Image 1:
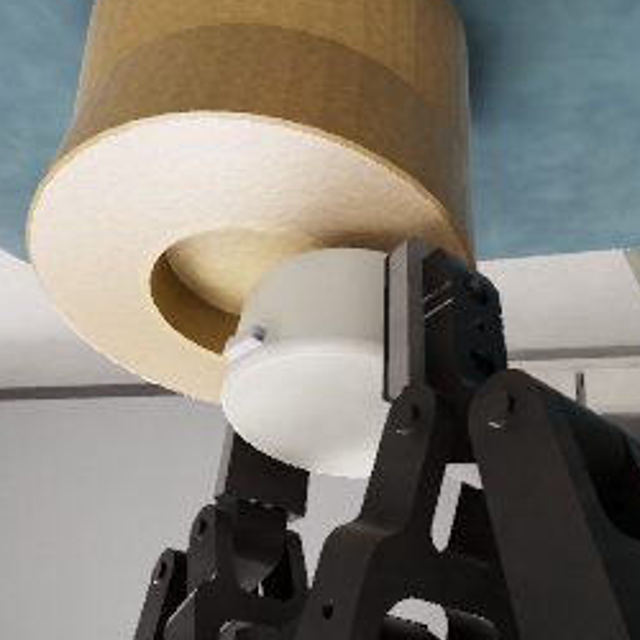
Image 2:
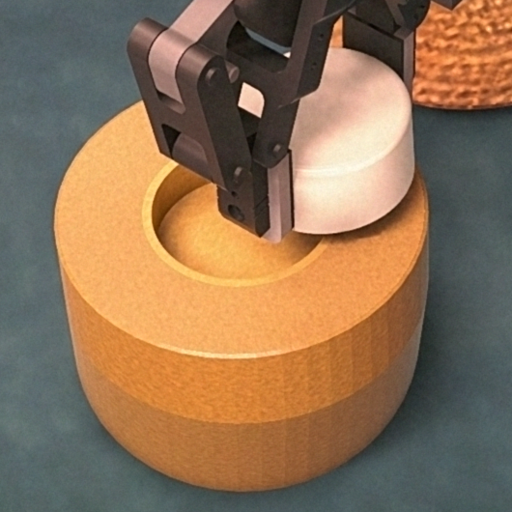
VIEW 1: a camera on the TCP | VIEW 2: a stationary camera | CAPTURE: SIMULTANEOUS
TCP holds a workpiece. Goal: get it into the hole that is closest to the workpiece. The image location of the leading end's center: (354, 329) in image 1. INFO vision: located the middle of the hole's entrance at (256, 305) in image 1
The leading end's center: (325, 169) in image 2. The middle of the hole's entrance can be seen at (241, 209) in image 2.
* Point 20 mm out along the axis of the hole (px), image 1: (244, 368)
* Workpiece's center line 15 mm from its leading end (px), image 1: (348, 379)
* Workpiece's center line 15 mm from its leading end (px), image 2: (322, 134)
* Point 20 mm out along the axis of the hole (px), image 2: (238, 166)
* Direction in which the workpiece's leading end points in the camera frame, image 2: [0.04, 0.67, 0.74]
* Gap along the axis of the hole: 10.6 mm
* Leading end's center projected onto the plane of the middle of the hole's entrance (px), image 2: (326, 191)
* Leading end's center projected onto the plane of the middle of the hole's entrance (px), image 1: (356, 295)
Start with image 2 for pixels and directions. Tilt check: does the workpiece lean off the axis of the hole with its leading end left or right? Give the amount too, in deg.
2° right
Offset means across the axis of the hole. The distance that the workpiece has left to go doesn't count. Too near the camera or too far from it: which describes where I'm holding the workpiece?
Too far from it.
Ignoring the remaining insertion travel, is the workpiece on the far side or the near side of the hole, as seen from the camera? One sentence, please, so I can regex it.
It is on the far side.
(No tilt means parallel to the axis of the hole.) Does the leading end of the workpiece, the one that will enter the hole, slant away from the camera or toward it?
toward
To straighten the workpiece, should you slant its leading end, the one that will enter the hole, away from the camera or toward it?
away
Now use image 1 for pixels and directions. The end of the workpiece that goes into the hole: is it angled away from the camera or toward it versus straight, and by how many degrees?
Away from the camera, 2°
